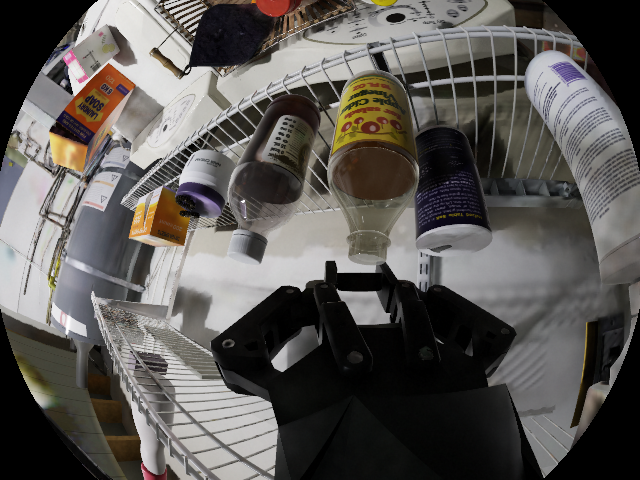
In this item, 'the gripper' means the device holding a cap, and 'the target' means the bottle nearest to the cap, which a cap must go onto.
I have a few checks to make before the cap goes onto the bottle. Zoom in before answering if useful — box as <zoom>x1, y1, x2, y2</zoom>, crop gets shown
<zoom>320, 230, 420, 330</zoom>
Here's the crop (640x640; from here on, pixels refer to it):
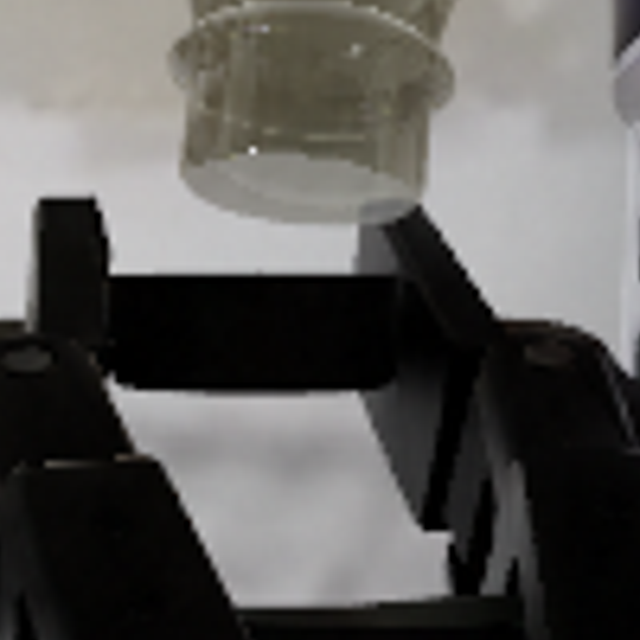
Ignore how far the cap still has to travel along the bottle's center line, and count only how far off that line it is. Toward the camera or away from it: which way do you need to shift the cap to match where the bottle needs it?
Toward
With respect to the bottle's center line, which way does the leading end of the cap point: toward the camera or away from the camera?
toward
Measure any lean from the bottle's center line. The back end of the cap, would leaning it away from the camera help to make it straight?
No
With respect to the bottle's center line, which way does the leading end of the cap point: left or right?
left
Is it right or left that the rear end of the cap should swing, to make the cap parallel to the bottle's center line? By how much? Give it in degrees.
left, 6.3°
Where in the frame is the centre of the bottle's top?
(300, 193)
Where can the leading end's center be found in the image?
(254, 275)
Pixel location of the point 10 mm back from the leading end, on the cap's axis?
(253, 371)
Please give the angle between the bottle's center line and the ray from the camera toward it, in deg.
72.9°
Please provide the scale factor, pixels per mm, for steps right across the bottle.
10.1
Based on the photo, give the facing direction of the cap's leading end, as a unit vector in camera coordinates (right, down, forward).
[0.02, -0.99, 0.17]
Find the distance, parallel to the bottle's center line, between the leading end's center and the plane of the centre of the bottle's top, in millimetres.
6.2 mm
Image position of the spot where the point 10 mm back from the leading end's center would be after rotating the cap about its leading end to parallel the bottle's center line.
(242, 369)
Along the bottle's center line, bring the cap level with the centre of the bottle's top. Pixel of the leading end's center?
(260, 218)
